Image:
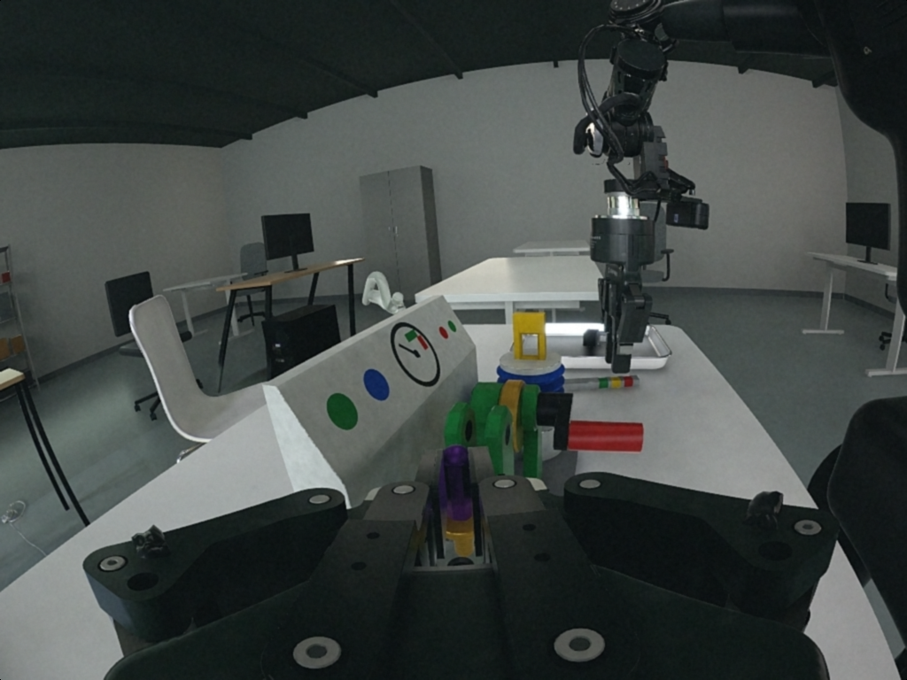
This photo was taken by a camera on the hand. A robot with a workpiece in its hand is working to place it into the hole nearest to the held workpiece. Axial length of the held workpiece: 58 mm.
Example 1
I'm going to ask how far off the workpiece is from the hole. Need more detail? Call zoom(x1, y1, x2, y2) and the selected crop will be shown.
zoom(400, 470, 530, 600)
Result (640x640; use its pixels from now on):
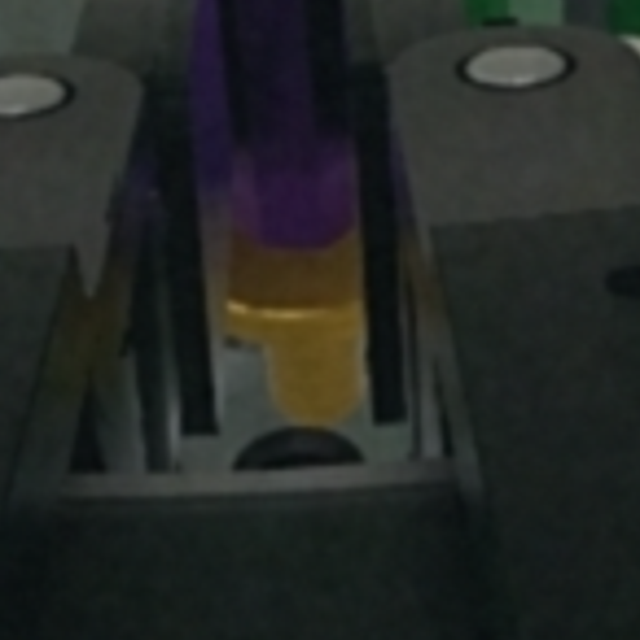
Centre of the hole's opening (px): (298, 475)
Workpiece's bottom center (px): (320, 407)
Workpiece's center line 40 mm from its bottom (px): (289, 85)
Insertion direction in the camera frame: [0.08, 0.96, 0.28]
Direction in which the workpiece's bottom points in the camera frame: [0.07, 0.92, 0.38]
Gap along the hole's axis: 14.5 mm
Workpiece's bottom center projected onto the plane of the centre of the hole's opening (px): (331, 509)
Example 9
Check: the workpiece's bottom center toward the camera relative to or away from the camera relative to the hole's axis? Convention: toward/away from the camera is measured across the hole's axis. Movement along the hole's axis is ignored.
Toward
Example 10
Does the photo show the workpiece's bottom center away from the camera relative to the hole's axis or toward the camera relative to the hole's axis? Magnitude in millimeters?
Toward, 4.7 mm
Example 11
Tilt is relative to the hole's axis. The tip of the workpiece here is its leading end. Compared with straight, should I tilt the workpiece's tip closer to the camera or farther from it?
Closer to the camera.
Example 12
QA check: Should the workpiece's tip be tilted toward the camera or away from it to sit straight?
The tip should be tilted 6° toward the camera.
